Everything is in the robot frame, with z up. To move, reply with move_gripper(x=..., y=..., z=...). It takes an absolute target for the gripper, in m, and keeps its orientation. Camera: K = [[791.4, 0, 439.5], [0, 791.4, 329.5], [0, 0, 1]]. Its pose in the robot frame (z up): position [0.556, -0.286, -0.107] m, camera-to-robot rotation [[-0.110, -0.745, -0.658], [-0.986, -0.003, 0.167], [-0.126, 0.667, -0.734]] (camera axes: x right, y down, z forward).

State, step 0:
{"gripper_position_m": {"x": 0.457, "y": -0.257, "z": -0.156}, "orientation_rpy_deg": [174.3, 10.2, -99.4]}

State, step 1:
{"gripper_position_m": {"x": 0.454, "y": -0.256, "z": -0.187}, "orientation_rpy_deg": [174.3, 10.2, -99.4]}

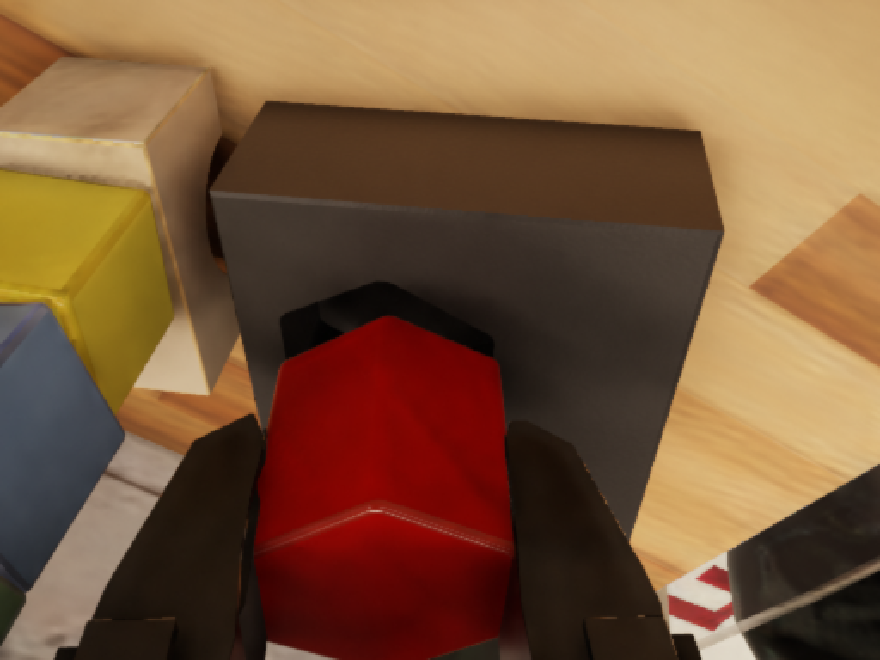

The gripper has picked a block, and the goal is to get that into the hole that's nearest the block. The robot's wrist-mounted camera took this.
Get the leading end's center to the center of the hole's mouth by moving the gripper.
move_gripper(x=0.454, y=-0.254, z=-0.196)
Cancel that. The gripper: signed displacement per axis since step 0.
{"x": -0.003, "y": 0.001, "z": -0.031}
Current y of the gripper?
-0.256 m
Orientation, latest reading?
[174.3, 10.2, -99.4]
